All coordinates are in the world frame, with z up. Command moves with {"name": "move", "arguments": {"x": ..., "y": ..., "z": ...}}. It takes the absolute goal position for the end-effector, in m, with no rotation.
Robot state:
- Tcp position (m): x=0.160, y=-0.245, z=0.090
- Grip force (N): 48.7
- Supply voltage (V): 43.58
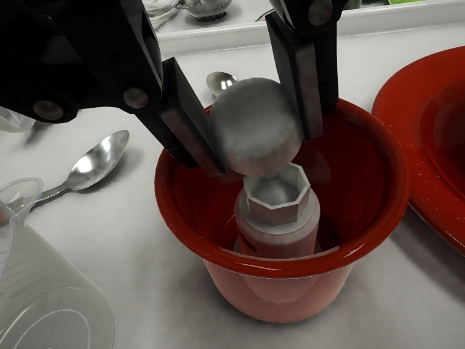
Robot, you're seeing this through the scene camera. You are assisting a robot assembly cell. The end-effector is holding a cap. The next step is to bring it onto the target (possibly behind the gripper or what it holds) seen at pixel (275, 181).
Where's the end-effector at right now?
x=0.160, y=-0.245, z=0.090

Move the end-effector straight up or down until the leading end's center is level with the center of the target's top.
{"name": "move", "arguments": {"x": 0.160, "y": -0.245, "z": 0.073}}
